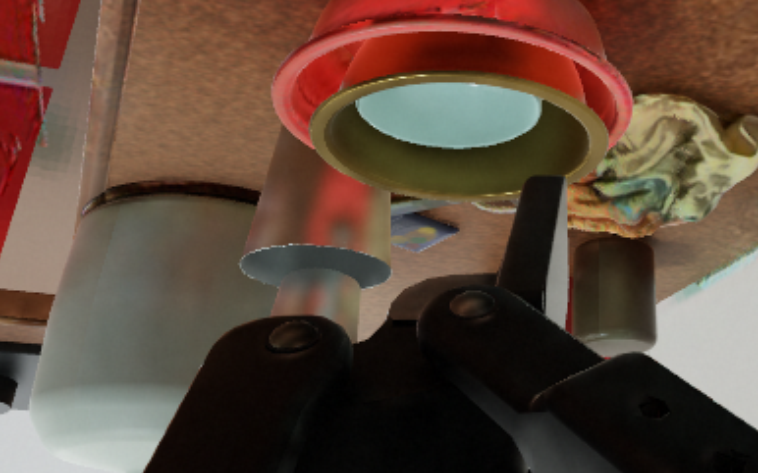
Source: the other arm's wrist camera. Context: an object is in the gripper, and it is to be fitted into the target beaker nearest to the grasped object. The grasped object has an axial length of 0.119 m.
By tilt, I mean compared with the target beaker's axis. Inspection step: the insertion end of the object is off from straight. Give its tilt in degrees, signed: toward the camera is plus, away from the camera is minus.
-7.2°
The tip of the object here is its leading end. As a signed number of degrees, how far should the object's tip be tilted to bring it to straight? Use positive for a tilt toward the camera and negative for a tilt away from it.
+7.2°
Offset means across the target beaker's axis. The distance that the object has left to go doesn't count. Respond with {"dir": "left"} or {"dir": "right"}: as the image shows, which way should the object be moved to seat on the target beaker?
{"dir": "left"}
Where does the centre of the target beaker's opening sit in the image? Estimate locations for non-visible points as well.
[316, 269]
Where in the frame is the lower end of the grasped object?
[322, 283]
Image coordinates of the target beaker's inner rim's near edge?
[319, 245]
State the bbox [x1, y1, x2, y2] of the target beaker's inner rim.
[240, 245, 390, 291]
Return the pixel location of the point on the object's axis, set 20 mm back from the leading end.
[317, 308]
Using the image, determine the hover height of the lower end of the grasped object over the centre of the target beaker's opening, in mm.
10.3 mm
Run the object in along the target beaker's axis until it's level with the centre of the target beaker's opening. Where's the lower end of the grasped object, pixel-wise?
[323, 269]
